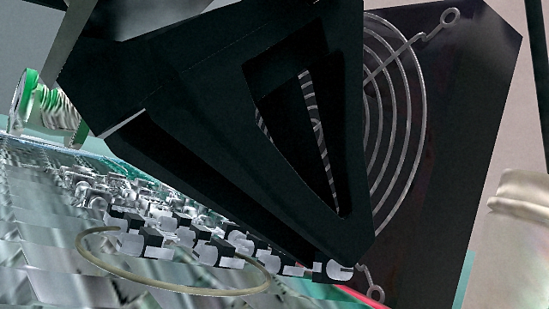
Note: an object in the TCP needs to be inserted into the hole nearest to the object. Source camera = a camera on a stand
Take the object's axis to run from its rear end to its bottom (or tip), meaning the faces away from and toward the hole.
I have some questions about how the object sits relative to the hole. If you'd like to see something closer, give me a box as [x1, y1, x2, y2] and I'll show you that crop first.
[220, 119, 410, 309]
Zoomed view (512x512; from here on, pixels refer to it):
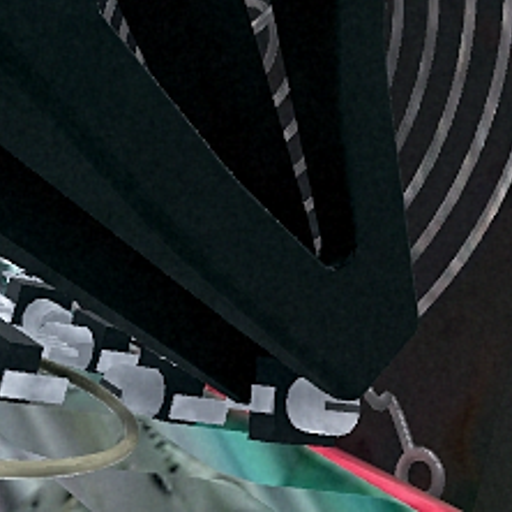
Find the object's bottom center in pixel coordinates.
(291, 443)
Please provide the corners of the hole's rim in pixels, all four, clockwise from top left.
(145, 422), (295, 441), (389, 498), (229, 481)
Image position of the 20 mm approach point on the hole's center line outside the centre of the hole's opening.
(310, 294)
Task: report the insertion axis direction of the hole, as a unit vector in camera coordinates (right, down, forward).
[-0.26, 0.96, -0.02]
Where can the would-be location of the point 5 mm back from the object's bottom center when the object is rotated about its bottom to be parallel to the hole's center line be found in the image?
(302, 402)
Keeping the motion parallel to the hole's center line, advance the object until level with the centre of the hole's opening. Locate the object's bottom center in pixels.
(286, 461)
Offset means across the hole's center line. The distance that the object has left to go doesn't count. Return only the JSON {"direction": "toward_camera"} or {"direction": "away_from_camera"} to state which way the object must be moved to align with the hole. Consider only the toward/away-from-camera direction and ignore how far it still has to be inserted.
{"direction": "toward_camera"}
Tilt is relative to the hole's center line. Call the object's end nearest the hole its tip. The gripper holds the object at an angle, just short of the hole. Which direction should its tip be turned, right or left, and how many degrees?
Left, 11 degrees
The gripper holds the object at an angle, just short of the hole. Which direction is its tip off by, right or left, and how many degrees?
Right, 11 degrees
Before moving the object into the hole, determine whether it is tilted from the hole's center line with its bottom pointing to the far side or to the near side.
near side
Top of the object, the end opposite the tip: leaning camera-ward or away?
Away
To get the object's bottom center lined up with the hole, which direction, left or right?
left
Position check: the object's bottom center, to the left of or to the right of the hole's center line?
right
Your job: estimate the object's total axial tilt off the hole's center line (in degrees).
15
